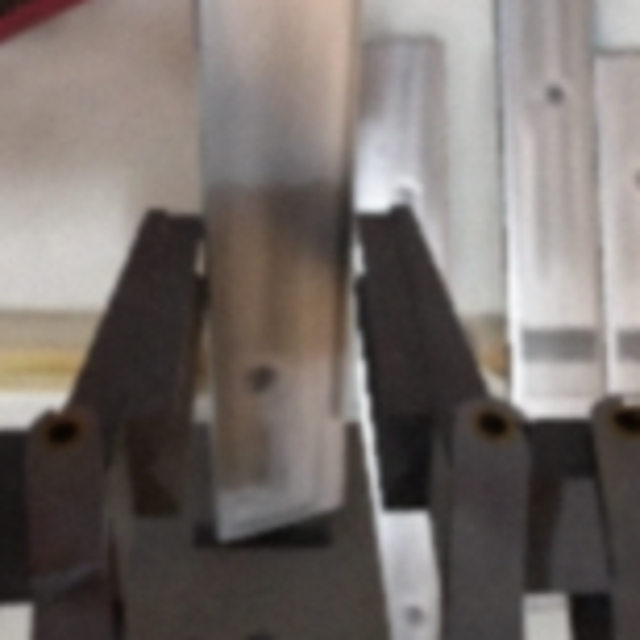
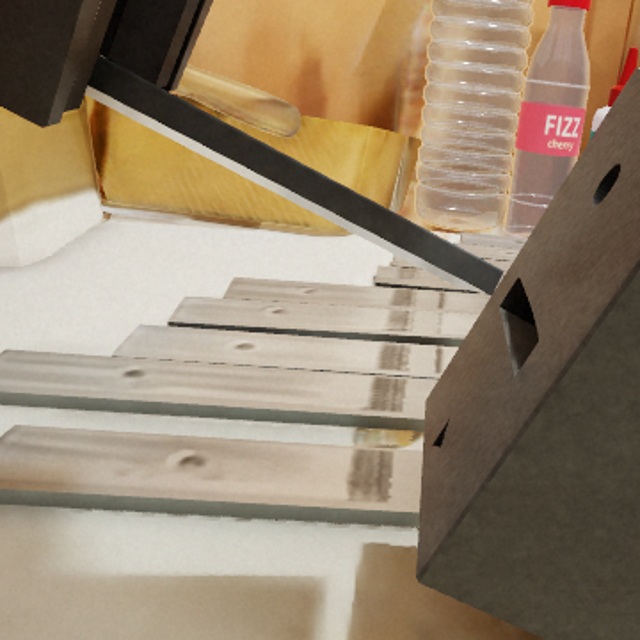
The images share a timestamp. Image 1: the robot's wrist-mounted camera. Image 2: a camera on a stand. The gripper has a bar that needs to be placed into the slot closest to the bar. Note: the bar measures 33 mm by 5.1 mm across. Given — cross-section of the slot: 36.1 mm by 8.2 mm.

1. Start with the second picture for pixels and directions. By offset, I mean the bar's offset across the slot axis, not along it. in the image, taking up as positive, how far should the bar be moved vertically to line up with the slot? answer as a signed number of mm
-3.2 mm
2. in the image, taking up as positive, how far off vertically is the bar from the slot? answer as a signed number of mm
+3.2 mm
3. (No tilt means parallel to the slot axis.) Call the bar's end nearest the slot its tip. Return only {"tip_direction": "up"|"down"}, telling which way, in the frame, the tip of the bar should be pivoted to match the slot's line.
{"tip_direction": "down"}
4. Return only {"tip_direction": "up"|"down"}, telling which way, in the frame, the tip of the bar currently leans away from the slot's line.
{"tip_direction": "up"}
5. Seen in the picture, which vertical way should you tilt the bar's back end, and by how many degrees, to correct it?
Up, 2°
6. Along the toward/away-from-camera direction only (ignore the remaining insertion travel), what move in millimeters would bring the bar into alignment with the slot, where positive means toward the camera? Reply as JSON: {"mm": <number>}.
{"mm": 3.8}
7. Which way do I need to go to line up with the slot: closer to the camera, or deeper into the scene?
Closer to the camera.
